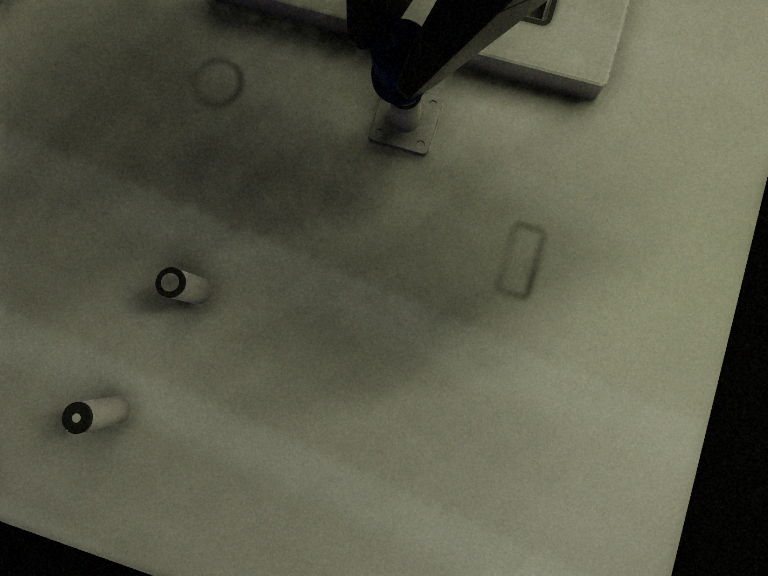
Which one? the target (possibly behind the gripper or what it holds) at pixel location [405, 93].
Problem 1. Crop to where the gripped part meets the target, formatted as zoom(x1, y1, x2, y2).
zoom(330, 0, 470, 140)
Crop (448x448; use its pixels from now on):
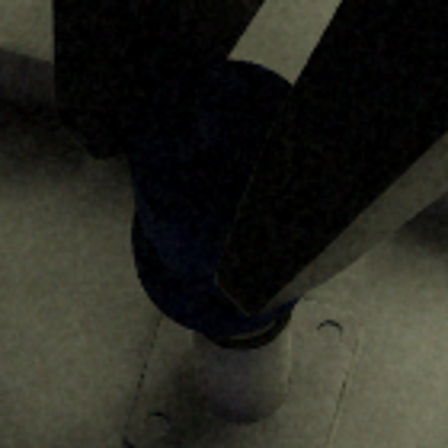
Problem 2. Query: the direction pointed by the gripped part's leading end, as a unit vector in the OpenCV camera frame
[0.04, 0.10, 0.99]
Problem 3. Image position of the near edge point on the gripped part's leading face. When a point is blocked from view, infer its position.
(227,338)
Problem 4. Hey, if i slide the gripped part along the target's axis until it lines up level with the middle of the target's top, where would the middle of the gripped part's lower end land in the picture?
(226,282)
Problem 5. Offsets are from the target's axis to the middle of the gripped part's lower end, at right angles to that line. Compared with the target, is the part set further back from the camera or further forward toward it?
Further back
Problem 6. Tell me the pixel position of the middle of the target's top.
(241,297)
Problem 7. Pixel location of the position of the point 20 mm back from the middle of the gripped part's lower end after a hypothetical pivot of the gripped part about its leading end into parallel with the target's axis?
(221,98)
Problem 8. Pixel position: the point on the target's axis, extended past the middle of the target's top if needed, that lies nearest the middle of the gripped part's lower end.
(241,265)
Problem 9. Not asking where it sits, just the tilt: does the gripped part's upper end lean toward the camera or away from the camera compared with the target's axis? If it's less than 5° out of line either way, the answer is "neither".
neither
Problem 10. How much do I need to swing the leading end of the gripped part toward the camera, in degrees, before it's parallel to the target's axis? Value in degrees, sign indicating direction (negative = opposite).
0.9
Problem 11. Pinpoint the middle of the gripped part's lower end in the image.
(225,249)
